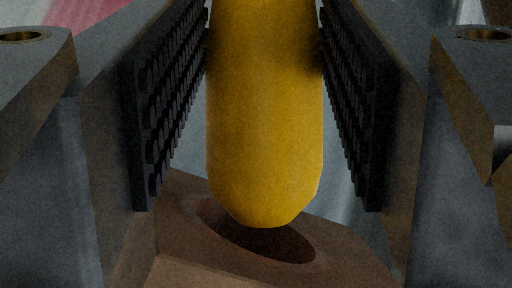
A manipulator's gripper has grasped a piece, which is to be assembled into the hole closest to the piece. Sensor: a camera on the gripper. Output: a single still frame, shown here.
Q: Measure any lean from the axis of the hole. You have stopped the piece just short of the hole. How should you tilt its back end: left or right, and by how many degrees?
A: Right, 23°

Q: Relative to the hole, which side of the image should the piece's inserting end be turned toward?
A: Left

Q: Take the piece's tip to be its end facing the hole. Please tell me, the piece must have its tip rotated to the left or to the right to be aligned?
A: To the left.

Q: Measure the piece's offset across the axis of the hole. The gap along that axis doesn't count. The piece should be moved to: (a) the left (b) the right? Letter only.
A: a

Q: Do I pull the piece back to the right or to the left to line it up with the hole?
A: left

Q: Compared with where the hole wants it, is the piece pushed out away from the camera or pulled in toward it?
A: Pulled in

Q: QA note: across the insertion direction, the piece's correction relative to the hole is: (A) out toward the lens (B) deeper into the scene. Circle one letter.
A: B

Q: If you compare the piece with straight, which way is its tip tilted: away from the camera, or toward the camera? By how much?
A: Away from the camera, 5 degrees

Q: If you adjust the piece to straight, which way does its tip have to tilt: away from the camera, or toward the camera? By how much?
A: Toward the camera, 5 degrees
